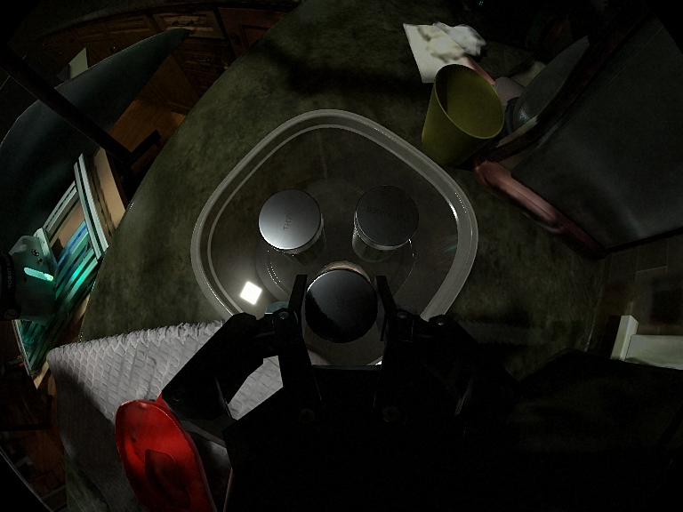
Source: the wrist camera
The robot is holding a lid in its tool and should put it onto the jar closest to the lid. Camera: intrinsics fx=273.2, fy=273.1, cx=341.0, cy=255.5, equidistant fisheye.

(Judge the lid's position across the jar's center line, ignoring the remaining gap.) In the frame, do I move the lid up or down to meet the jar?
up
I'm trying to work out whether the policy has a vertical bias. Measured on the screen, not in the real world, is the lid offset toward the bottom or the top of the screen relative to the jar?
Bottom
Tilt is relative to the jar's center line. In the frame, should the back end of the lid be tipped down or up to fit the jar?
up
